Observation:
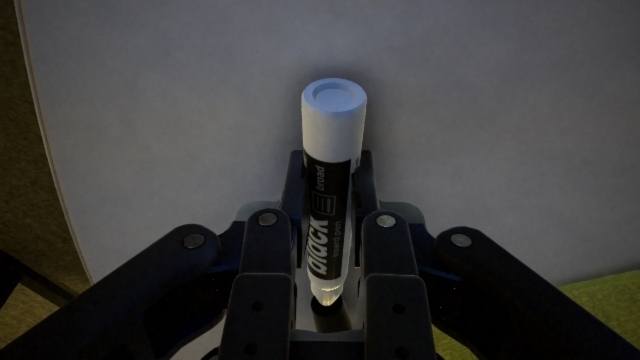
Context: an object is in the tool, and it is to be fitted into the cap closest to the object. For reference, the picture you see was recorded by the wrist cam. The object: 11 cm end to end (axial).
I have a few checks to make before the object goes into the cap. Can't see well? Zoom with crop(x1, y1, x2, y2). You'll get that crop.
crop(270, 240, 370, 340)
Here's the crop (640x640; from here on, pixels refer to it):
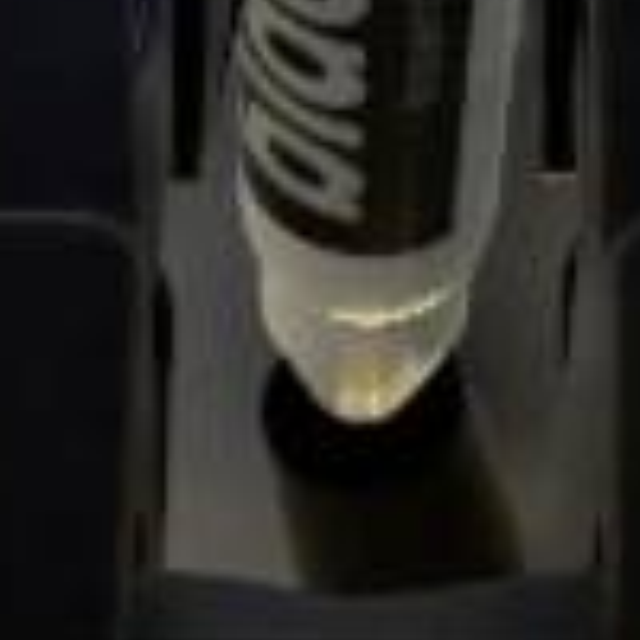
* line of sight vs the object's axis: 30°
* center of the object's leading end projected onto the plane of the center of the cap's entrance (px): [365, 382]
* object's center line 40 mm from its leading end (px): [374, 34]

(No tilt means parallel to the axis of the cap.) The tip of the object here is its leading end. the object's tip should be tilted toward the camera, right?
yes

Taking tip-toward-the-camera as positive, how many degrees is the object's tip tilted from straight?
-5 degrees

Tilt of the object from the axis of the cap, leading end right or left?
left

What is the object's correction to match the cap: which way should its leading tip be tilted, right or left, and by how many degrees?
Right, 10 degrees
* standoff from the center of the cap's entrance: 1.6 mm
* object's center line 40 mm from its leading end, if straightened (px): [255, 17]

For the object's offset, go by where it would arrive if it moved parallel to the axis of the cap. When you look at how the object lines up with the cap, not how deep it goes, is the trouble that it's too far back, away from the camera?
Yes

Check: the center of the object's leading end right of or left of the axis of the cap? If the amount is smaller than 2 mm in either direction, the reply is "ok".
ok
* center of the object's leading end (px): [361, 369]
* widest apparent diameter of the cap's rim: 202 px
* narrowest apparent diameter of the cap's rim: 174 px
